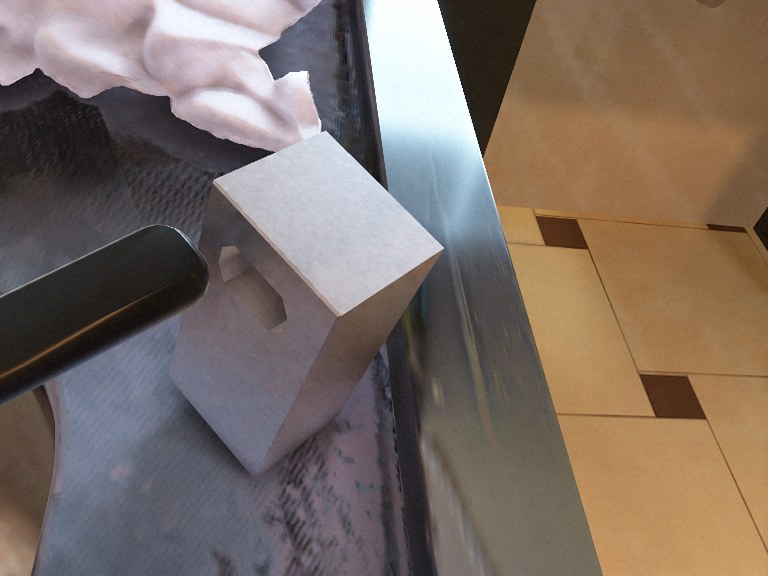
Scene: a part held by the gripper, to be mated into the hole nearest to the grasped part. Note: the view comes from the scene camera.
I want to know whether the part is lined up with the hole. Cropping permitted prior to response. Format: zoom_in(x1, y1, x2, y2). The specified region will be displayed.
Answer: zoom_in(0, 10, 460, 470)
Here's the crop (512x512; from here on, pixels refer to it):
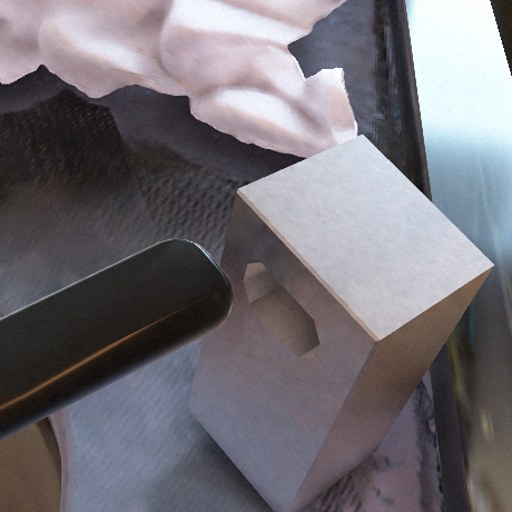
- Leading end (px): (216, 270)
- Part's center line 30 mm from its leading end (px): (56, 349)
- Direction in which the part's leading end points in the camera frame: [0.68, -0.44, 0.59]
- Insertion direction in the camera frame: [0.66, -0.44, 0.61]
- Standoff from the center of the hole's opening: 3.0 mm
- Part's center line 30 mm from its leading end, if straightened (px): (58, 350)
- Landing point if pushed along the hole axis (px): (230, 263)

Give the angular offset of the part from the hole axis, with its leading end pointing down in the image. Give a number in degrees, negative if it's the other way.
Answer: 0

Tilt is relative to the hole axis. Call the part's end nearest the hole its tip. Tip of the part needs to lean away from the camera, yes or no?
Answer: Yes

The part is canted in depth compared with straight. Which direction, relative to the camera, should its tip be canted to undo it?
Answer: Away from the camera

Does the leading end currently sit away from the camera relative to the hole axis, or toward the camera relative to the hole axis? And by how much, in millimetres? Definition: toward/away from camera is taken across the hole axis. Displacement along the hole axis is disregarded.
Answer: Away, 7.5 mm

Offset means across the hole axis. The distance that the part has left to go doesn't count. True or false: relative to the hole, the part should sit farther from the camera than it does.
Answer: False
